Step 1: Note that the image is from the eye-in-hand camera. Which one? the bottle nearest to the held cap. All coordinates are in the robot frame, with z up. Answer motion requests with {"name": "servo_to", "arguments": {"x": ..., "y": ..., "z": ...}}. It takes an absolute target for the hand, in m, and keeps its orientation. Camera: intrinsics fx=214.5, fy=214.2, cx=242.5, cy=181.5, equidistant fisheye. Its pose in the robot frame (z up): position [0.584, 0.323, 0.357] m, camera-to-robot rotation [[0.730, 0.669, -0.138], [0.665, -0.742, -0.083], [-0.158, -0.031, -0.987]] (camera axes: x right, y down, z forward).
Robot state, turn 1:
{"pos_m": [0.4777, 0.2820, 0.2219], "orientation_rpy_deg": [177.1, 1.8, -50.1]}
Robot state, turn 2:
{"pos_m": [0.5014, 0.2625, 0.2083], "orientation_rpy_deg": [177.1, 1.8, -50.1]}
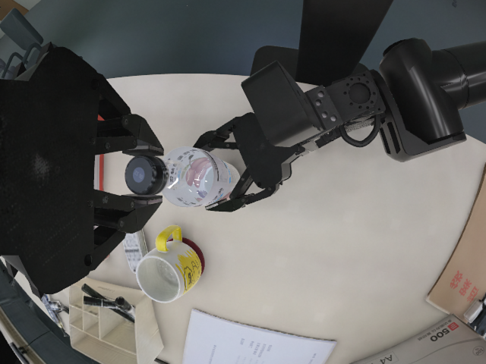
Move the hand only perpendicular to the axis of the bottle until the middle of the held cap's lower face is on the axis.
{"name": "servo_to", "arguments": {"x": 0.5033, "y": 0.2674, "z": 0.2083}}

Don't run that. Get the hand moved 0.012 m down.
{"name": "servo_to", "arguments": {"x": 0.5014, "y": 0.2625, "z": 0.1963}}

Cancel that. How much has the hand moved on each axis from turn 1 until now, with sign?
[0.0237, -0.0195, -0.0136]
